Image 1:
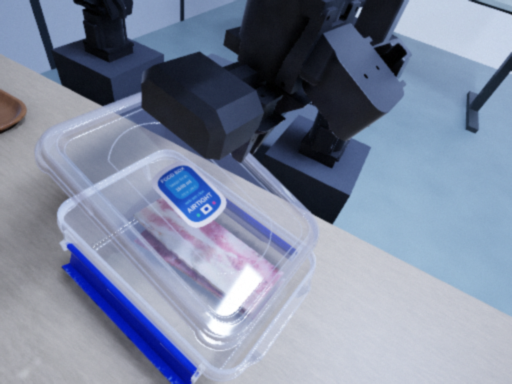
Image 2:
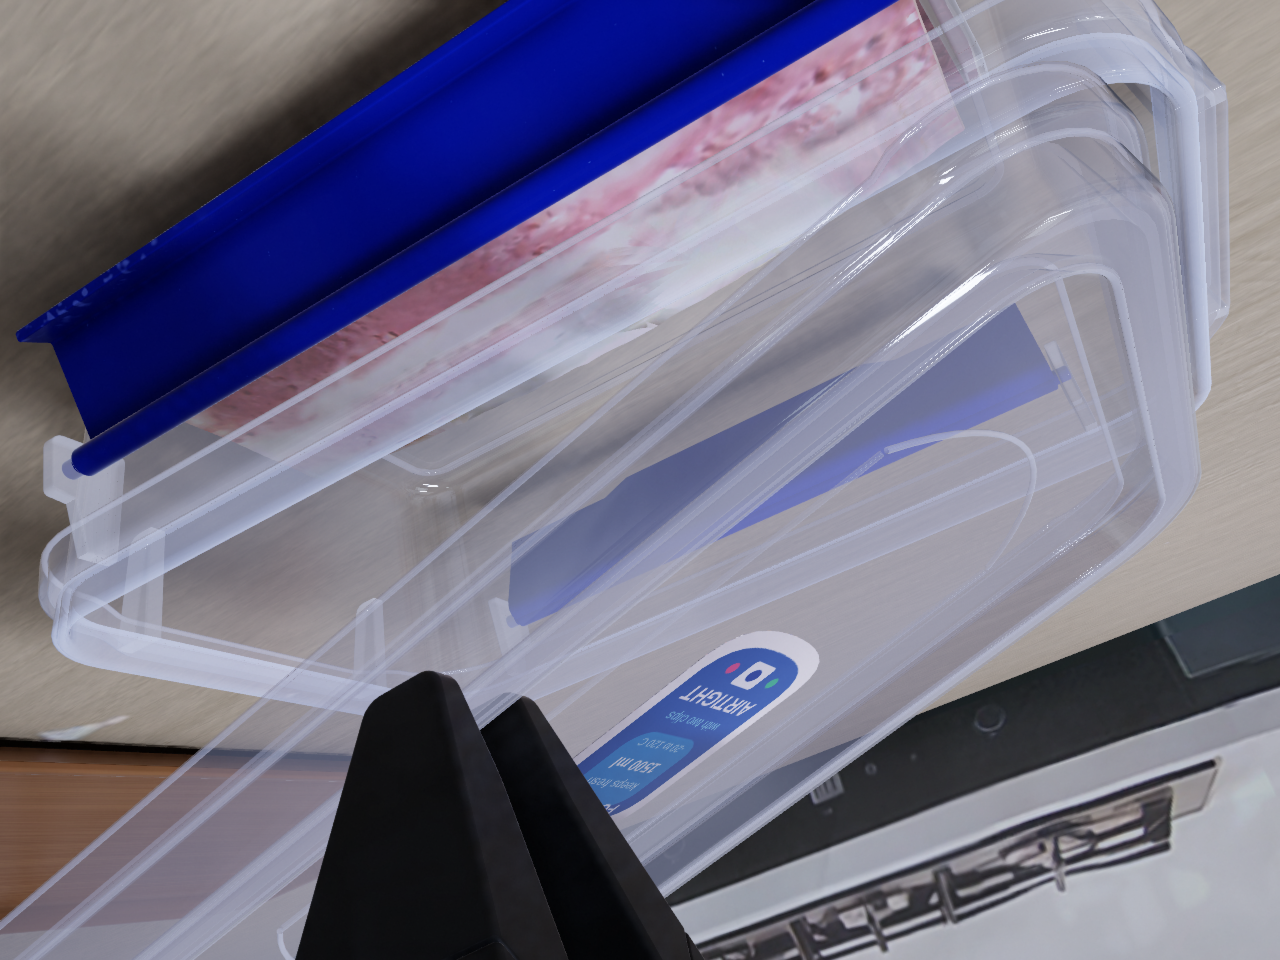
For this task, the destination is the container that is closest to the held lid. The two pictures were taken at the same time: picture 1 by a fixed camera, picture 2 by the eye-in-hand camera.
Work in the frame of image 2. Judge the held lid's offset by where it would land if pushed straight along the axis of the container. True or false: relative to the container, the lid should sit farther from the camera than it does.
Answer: True
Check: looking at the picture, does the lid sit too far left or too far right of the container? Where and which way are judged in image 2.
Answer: Too far left
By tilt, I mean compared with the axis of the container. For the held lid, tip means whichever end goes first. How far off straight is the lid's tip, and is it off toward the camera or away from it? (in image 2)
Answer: 6°, away from the camera
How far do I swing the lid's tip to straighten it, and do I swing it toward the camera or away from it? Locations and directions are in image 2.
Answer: 6°, toward the camera
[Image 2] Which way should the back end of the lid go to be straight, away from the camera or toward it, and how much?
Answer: Away from the camera, 6 degrees.
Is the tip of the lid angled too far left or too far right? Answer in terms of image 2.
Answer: Too far left
